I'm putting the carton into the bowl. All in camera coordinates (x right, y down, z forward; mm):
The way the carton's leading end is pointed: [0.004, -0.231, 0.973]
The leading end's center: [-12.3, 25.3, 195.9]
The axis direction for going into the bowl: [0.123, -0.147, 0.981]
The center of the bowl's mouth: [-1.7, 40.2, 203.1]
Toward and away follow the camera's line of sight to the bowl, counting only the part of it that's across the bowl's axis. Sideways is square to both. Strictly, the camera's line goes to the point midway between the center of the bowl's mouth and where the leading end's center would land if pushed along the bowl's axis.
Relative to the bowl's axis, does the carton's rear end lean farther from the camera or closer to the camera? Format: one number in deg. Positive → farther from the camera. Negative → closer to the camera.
1
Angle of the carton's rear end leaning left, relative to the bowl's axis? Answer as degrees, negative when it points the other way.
-8
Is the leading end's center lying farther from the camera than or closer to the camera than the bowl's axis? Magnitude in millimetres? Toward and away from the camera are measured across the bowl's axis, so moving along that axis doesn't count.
closer, 10 mm
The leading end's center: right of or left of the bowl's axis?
left
